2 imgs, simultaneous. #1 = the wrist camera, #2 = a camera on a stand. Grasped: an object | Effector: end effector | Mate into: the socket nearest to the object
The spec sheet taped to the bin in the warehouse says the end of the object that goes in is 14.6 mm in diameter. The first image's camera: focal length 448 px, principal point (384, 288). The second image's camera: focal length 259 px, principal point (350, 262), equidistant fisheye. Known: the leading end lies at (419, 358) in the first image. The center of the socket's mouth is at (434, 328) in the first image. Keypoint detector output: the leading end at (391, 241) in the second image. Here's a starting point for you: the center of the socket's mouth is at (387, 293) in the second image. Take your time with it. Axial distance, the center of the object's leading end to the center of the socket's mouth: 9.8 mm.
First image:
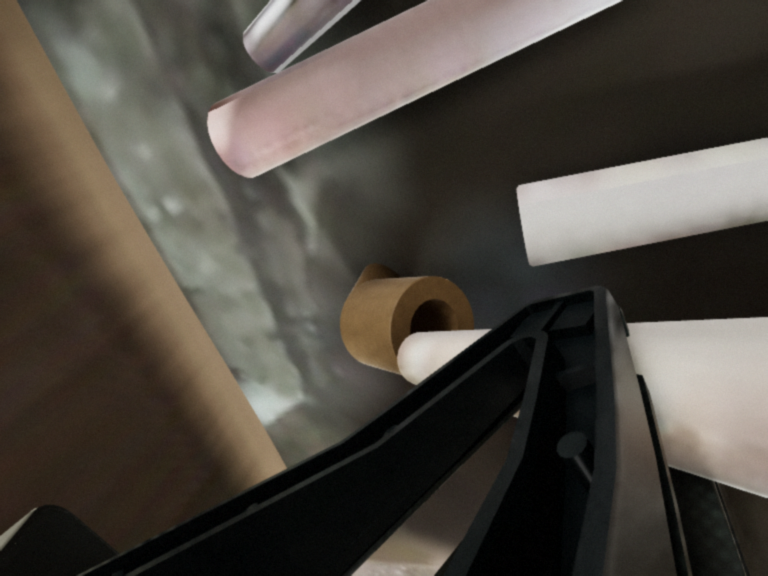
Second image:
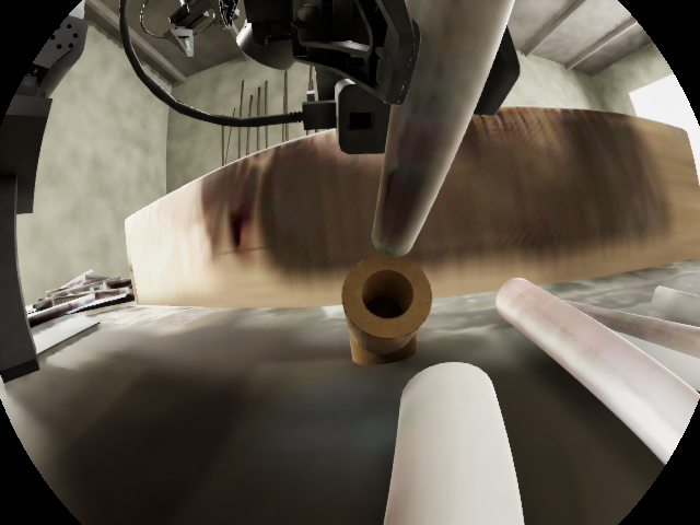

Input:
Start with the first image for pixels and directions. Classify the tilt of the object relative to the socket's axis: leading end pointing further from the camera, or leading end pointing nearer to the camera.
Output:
further
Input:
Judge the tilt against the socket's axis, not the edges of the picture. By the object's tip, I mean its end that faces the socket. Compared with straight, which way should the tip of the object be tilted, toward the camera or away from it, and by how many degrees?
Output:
Toward the camera, 7°
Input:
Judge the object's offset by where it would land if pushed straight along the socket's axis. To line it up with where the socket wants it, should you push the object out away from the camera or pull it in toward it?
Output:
Push out
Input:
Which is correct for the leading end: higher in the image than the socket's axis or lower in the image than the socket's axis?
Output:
lower
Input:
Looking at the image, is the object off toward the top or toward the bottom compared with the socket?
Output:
It's off toward the bottom of the image.
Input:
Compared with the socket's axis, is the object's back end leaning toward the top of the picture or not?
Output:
yes
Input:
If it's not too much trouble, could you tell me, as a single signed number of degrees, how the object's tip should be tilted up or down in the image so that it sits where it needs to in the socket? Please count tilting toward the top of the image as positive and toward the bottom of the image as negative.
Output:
+3°
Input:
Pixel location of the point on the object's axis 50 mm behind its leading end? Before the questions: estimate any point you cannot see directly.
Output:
(577, 379)
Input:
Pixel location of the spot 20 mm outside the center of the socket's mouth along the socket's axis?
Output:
(483, 334)
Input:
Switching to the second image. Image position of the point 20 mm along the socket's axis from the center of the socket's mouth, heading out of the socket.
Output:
(393, 264)
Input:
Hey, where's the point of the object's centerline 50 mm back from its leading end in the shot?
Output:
(437, 85)
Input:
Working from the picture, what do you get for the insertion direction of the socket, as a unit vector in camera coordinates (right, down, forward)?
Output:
[0.05, 0.48, 0.87]
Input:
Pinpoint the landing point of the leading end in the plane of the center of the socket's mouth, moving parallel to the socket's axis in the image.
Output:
(389, 256)
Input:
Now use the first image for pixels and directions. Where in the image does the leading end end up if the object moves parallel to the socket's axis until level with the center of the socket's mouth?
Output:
(398, 353)
